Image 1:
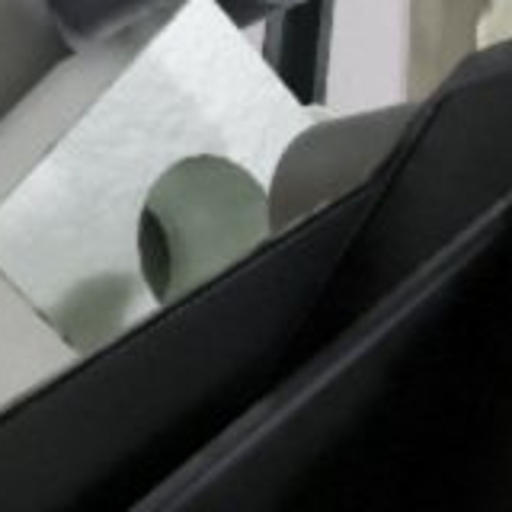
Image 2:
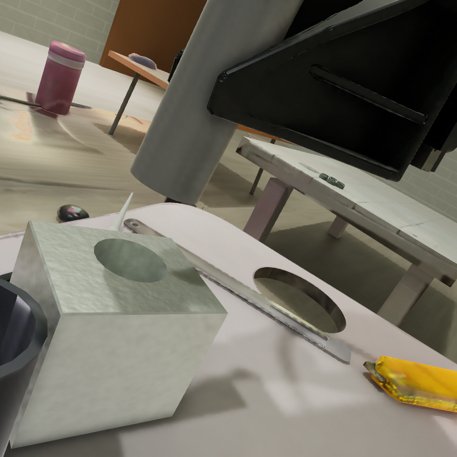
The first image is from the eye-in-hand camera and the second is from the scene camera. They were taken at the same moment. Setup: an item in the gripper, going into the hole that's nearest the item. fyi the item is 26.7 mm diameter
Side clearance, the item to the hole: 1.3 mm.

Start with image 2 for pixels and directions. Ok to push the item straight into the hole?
No. Swing the item's tail end 3.1 degrees left and 3.1 degrees closer to the camera, pivoting on its leading end. Then guide it straight in.
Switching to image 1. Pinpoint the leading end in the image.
[343, 214]
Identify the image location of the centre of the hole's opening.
[213, 241]
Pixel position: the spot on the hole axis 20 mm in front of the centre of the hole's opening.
[288, 225]
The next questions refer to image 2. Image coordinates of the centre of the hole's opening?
[131, 259]
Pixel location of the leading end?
[165, 184]
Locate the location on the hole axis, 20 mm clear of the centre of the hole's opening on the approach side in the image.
[150, 215]
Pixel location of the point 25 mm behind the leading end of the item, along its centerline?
[196, 122]
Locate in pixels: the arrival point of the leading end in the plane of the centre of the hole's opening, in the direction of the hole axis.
[133, 259]
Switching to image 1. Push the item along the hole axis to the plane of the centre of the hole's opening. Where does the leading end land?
[210, 241]
